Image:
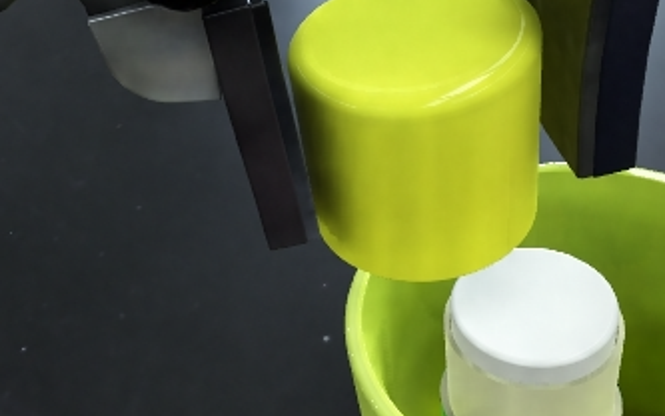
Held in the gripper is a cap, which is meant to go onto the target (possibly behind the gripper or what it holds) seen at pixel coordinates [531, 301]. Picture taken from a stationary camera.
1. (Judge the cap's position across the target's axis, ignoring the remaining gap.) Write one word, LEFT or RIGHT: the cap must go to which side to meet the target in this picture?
RIGHT
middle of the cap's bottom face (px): (421,202)
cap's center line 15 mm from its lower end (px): (415,122)
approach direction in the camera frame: [0.26, 0.72, 0.64]
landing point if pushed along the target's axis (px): (430,310)
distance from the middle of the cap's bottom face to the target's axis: 15.5 mm
